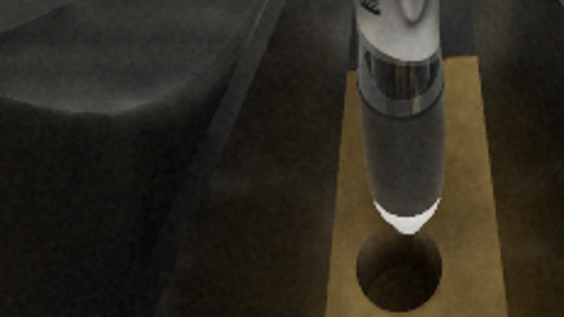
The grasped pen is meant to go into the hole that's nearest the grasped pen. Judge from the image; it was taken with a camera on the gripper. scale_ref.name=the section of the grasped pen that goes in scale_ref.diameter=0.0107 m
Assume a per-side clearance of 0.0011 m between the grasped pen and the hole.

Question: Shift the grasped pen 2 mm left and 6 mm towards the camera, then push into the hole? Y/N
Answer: Yes. It's already straight, so go ahead.
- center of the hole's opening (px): (399, 266)
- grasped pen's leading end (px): (408, 221)
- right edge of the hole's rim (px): (441, 260)
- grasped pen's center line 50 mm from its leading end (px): (401, 89)
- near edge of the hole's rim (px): (405, 312)
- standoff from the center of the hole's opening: 0 mm
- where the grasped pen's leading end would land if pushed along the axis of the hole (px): (408, 221)
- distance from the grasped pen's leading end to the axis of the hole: 7 mm
